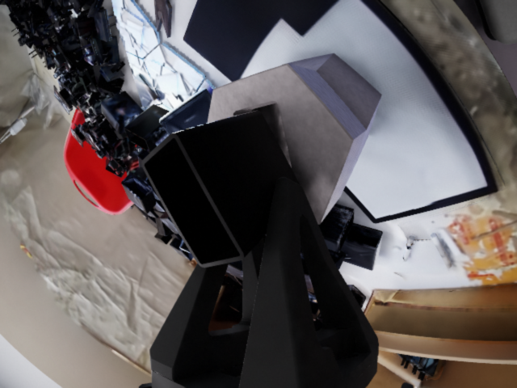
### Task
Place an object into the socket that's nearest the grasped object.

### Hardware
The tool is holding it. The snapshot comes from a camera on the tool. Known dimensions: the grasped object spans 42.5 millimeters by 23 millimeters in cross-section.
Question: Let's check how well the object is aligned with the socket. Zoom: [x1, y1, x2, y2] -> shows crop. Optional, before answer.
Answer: [140, 60, 310, 230]
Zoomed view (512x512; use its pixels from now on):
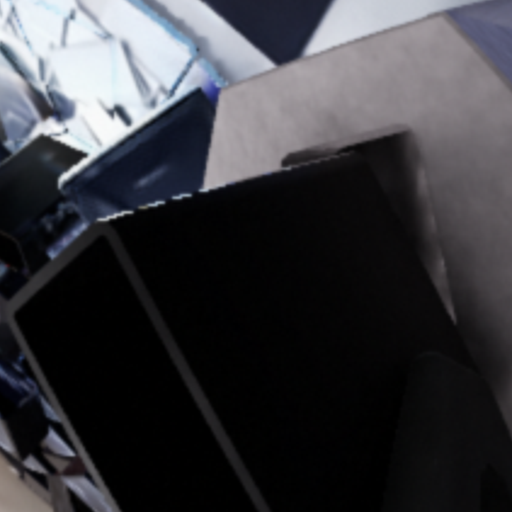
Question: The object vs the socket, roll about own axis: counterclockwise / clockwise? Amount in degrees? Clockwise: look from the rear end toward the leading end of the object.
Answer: Counterclockwise, 16.1°
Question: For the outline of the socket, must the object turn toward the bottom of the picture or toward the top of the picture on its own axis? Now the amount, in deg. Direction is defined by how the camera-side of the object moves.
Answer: Down, 16.1°
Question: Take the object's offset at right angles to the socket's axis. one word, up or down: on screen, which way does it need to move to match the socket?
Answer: up
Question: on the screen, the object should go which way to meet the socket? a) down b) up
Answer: b
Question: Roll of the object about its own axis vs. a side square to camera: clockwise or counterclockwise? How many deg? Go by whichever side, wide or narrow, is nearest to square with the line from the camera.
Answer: Clockwise, 3.3°
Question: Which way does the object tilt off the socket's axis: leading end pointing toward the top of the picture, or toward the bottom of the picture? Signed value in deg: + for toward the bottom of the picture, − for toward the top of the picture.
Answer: -3.7
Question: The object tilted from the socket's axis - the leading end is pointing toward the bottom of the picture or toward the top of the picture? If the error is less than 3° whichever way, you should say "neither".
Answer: Up
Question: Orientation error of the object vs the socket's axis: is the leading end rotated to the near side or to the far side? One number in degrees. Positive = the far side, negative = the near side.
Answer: 0.5
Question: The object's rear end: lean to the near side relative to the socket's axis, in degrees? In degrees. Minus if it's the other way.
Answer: 0.5
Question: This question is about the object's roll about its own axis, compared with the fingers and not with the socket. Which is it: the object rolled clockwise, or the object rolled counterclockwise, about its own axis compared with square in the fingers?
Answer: Counterclockwise
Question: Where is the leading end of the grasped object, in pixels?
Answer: (371, 303)
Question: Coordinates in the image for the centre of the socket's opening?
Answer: (372, 278)
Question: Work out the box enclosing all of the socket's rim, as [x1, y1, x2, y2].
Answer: [277, 119, 473, 417]
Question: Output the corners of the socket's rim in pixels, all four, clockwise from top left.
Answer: (277, 156), (412, 119), (473, 410), (338, 417)
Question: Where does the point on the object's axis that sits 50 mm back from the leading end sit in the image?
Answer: (150, 439)
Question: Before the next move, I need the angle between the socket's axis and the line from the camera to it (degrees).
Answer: 31.9°
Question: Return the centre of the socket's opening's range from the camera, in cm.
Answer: 12.4 cm
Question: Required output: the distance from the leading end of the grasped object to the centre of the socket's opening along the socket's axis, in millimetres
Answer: 3.0 mm
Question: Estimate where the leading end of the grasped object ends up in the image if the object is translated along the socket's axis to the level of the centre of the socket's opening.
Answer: (381, 299)
